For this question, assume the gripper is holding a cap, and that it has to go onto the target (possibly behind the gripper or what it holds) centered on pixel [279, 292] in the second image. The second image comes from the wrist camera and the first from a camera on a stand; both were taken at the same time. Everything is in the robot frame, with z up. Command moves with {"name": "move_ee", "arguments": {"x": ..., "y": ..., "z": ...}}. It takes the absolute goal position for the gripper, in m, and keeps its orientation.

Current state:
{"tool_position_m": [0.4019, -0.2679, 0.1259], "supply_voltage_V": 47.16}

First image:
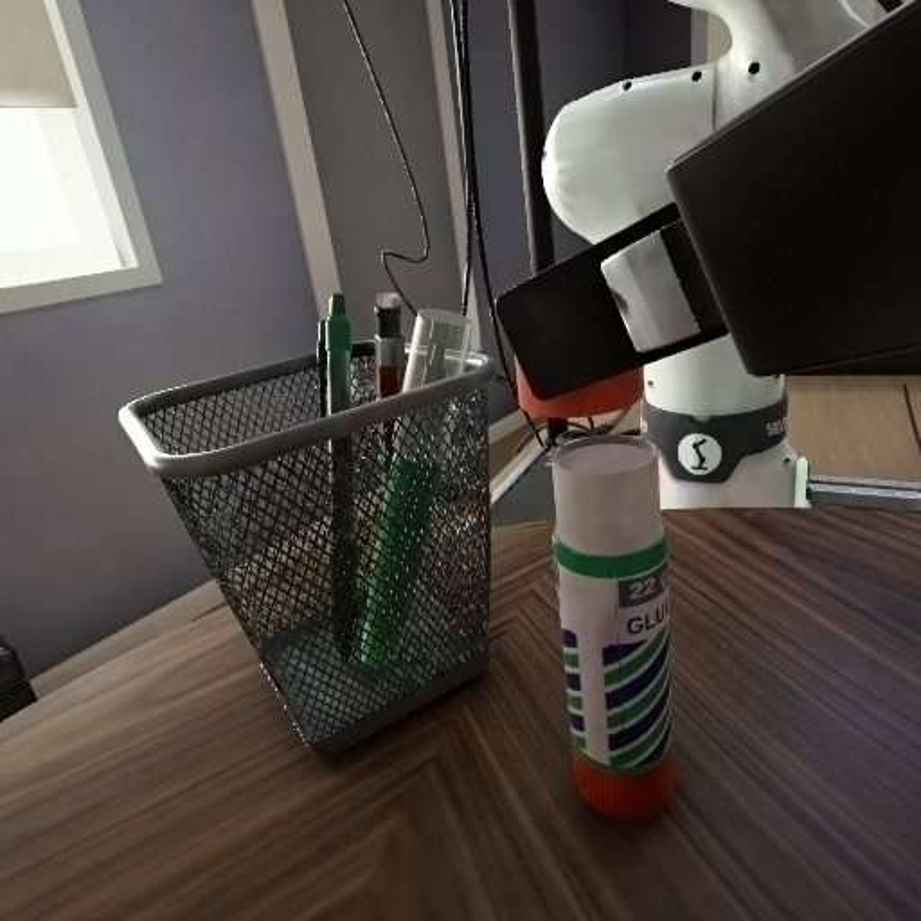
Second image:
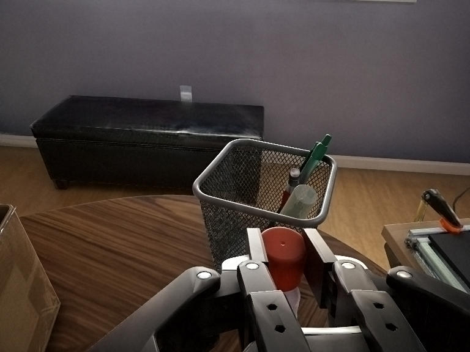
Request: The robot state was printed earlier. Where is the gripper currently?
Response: [0.4019, -0.2679, 0.1259]
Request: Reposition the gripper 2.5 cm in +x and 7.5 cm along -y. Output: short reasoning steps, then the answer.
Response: Now at [0.4019, -0.2679, 0.1259]
Move by [0.0250, -0.0750, 0.0000]
x: 0.4019 + 0.0250 = 0.4269
y: -0.2679 - 0.0750 = -0.3429
z: 0.1259 + 0.0000 = 0.1259
So: {"name": "move_ee", "arguments": {"x": 0.4269, "y": -0.3429, "z": 0.1259}}
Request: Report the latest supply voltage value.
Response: 47.16 V
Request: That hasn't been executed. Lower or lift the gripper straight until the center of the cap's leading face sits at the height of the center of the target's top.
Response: {"name": "move_ee", "arguments": {"x": 0.4019, "y": -0.2679, "z": 0.1130}}
